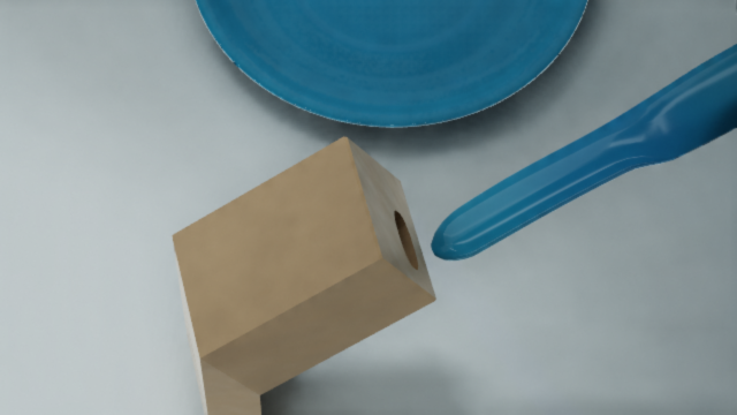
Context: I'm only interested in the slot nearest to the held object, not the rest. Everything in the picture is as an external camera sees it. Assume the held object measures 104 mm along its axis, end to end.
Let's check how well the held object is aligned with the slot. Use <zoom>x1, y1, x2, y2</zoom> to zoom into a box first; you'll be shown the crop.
<zoom>280, 95, 600, 415</zoom>
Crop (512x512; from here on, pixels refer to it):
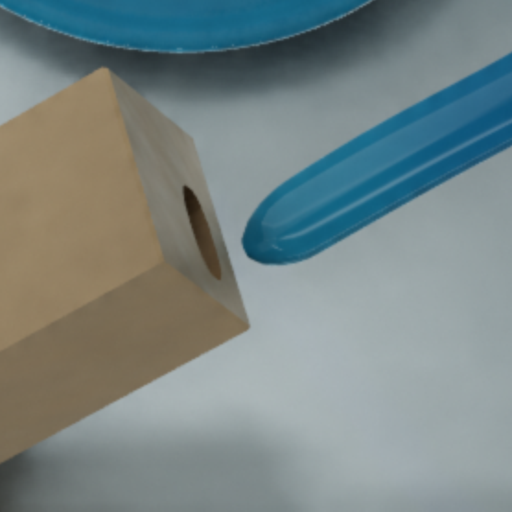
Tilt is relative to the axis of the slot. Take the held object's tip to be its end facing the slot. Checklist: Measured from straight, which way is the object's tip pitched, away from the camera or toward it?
The tip is pitched 3° away from the camera.
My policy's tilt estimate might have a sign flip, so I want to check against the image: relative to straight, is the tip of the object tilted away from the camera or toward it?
The tip is tilted away from the camera.
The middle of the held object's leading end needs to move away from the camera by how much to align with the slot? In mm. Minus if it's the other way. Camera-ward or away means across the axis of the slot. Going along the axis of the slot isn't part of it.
-7.6
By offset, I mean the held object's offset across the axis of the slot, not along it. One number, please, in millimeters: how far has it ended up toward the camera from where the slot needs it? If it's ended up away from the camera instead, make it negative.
-7.6 mm
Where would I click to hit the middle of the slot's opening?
[202, 232]
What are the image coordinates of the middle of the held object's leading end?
[246, 248]
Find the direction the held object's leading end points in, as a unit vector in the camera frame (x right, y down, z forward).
[-0.81, 0.47, 0.35]
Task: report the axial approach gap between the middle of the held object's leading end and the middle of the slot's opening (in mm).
1.8 mm
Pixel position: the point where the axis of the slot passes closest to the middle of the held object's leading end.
[214, 225]
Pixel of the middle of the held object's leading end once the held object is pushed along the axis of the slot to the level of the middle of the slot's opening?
[234, 254]
